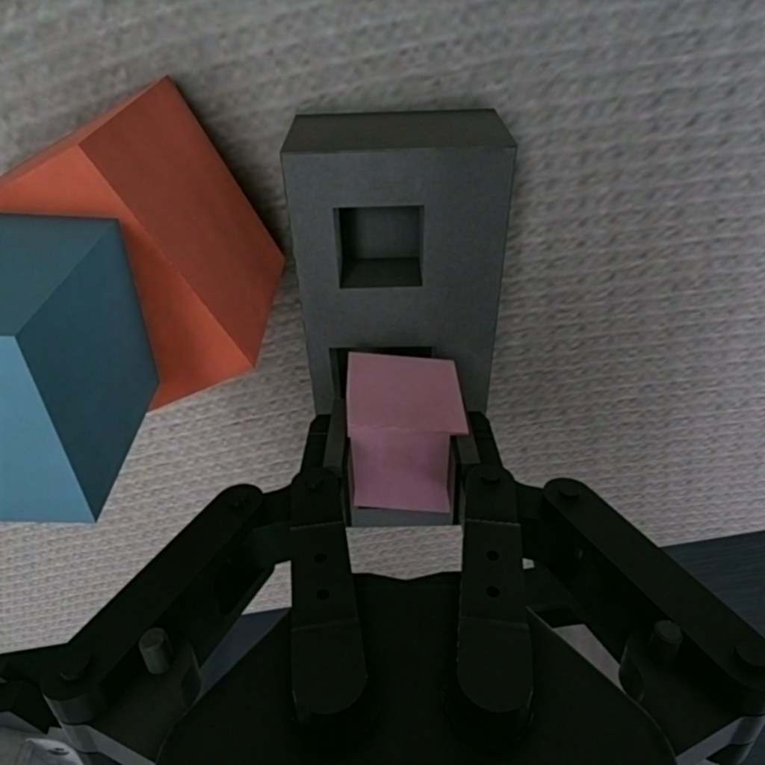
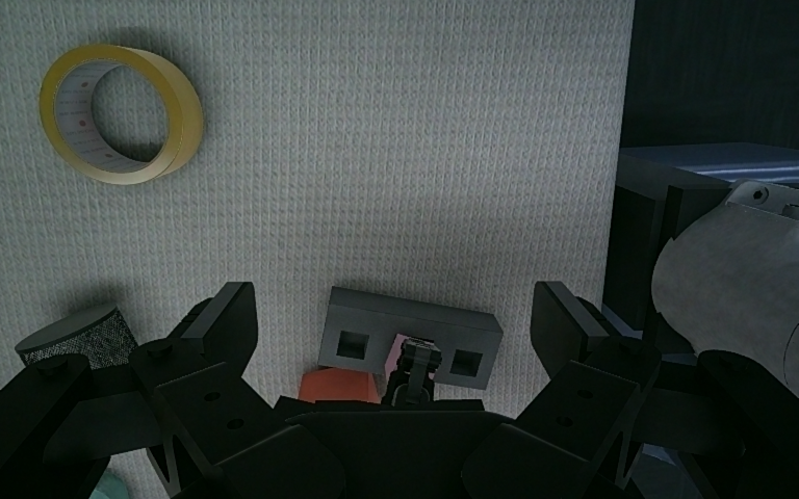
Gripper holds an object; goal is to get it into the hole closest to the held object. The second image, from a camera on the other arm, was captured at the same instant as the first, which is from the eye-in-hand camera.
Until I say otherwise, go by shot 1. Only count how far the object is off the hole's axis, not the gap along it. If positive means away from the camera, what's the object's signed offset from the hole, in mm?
-2.7 mm
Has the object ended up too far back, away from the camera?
No
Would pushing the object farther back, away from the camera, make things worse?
No
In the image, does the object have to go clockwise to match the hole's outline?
No.
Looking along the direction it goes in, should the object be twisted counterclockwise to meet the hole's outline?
Yes.
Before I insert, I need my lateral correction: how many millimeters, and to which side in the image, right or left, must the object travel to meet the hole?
4.3 mm, left
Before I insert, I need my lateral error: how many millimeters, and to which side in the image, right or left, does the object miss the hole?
4.3 mm, right
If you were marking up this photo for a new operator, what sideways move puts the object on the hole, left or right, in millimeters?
Left, 4.3 mm
